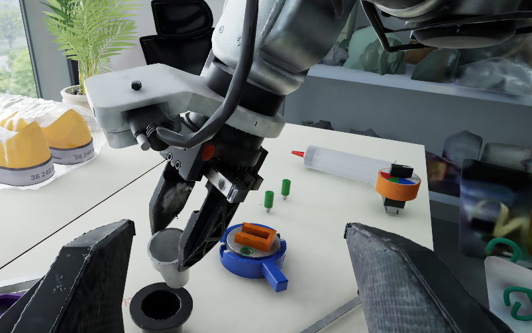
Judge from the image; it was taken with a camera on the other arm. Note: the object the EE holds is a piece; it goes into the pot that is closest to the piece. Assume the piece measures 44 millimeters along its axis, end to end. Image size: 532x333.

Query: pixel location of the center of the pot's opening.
(161, 304)
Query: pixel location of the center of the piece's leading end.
(177, 277)
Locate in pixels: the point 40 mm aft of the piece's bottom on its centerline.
(169, 248)
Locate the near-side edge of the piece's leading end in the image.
(178, 288)
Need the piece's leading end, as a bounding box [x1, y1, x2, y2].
[164, 266, 189, 288]
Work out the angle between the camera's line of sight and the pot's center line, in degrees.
45°
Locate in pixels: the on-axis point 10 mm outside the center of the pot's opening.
(160, 294)
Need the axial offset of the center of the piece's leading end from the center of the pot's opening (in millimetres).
13 mm
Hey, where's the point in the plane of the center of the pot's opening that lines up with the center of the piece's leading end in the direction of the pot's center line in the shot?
(177, 289)
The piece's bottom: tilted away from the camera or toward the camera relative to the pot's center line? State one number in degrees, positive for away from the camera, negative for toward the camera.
+16
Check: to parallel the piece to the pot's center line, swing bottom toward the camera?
yes
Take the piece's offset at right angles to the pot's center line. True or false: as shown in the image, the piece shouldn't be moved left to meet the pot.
False
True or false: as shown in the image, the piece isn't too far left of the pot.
True
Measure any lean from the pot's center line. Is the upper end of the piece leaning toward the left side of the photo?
Yes
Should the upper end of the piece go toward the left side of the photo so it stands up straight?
No
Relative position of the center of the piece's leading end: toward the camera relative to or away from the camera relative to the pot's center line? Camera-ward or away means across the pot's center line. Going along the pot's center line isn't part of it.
away
